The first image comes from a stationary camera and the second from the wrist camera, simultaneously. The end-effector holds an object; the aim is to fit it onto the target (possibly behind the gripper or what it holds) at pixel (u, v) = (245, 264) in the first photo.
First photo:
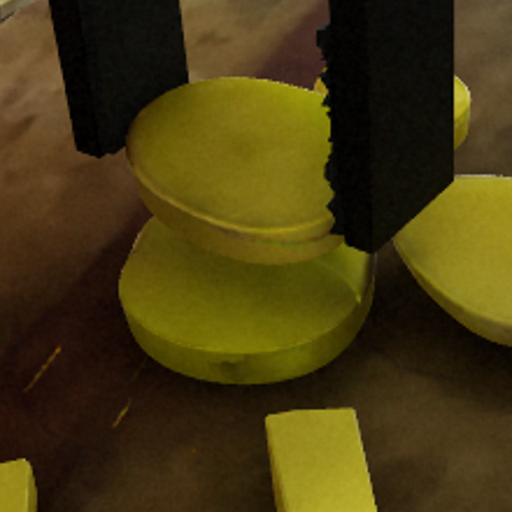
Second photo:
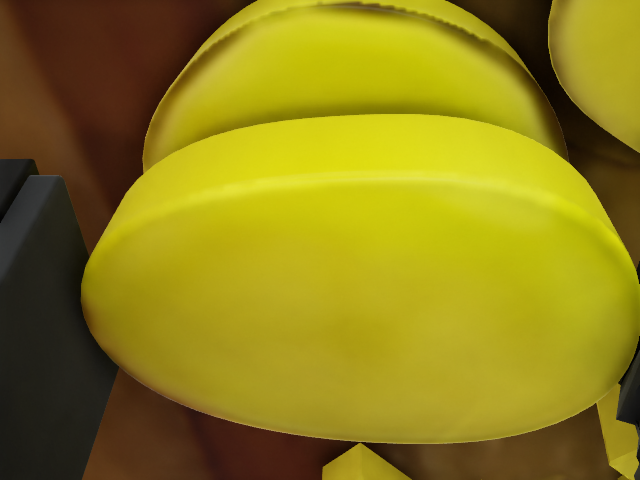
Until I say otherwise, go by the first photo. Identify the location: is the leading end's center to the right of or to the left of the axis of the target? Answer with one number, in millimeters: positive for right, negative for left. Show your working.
Leading end at (253, 187), target at (245, 264)
Gap along the axis ≈ 16.2 mm
Pushed straight on, it lands at (260, 251)
Its miss has a component of 16.9 px right
Scale that way ≈ 4.79 px/mm
Offset = 16.9 / 4.79 = 3.5 mm
Answer: 3.5
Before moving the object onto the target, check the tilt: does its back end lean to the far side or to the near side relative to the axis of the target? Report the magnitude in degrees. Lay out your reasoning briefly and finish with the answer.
If it were straight, the object would be seen about 55° from end-on
It's seen about 52° from end-on
Its back end leans 55 - 52 = 3° to the near side, so its leading end points to the far side
Answer: 3° to the near side
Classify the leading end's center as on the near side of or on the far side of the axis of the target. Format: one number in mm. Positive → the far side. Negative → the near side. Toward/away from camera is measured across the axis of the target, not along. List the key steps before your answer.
The first photo: leading end at (253, 187), target at (245, 264)
The second photo: leading end at (360, 262), target at (360, 208)
Let g be the gap along the axis, d the offset away from the first photo's camera, and s the offset to the right in the first photo
s ≈ 3.5 mm
In the first photo it looks 15.3 mm out along the axis: 0.8 g + 0.6 d = 15.3
In the second photo it looks 6.0 mm out along the axis: 0.62 g - 0.59 d - 0.52 s = 6.0
Solving: g = 16.3 mm, d = 3.8 mm
Answer: 3.8
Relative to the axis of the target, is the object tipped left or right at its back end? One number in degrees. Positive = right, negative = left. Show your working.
Leading end at (253, 187)
10 mm back along its center line: (247, 149)
If it were straight, that would be at (249, 147)
The difference has a component of 2.1 px left
At about 4.97 px/mm, that's 2.1 / 4.97 = 0.4 mm
Its back end leans asin(0.4 / 10) = 2° that way, so its leading end points right
Answer: -2
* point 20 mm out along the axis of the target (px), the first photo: (236, 185)
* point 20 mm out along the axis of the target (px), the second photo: (359, 319)
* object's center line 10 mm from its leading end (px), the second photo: (360, 333)
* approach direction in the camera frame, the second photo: [0.05, -0.66, 0.75]
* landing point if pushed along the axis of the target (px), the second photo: (362, 177)
